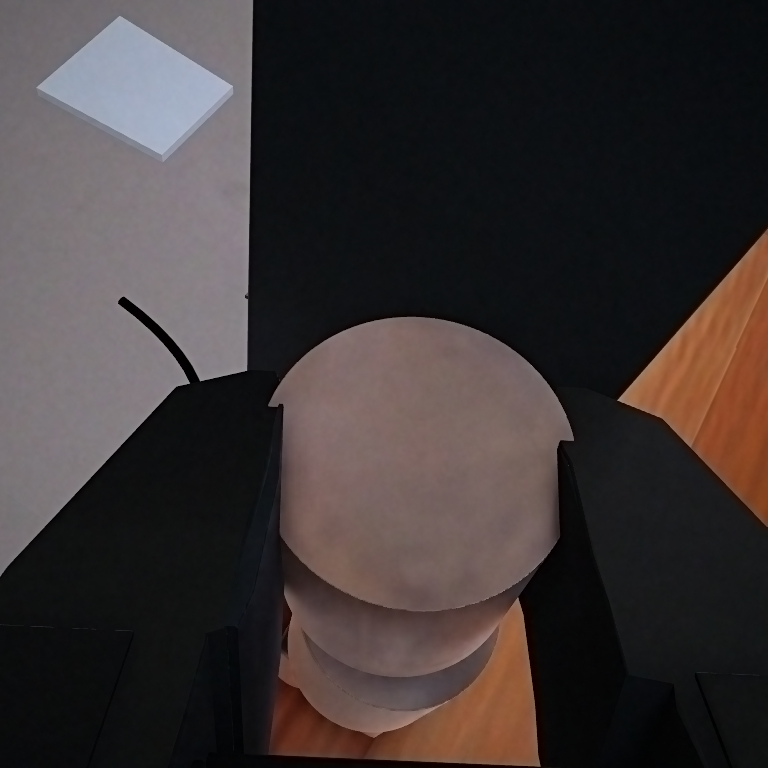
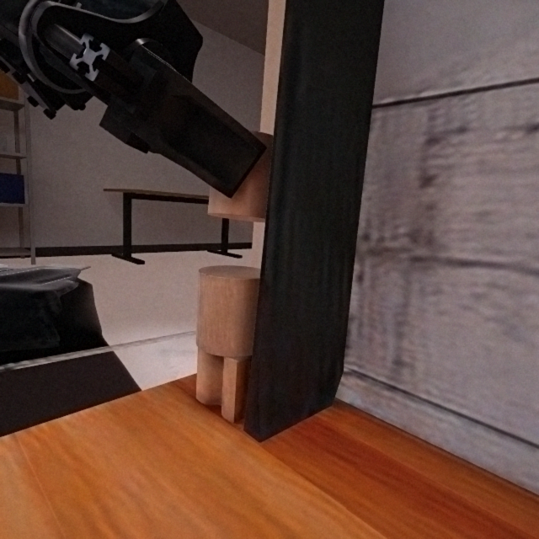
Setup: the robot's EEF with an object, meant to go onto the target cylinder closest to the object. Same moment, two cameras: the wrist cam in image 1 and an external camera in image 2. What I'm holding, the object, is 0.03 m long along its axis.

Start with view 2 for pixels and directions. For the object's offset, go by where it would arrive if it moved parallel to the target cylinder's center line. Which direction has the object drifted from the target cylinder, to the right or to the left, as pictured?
It has drifted to the right.

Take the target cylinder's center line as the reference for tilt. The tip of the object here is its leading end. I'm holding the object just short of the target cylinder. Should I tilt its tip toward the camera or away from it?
Away from the camera.

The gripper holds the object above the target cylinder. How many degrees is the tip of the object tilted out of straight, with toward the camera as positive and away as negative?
+5°

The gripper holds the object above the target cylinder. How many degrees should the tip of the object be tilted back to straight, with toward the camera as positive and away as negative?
-5°

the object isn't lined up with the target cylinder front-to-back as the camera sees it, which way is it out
back, away from the camera

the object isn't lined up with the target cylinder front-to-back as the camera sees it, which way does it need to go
forward, toward the camera

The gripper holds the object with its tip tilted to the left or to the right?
The tip is tilted to the left.

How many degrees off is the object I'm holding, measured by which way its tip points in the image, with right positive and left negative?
-3°

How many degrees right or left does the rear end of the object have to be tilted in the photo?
3° left.
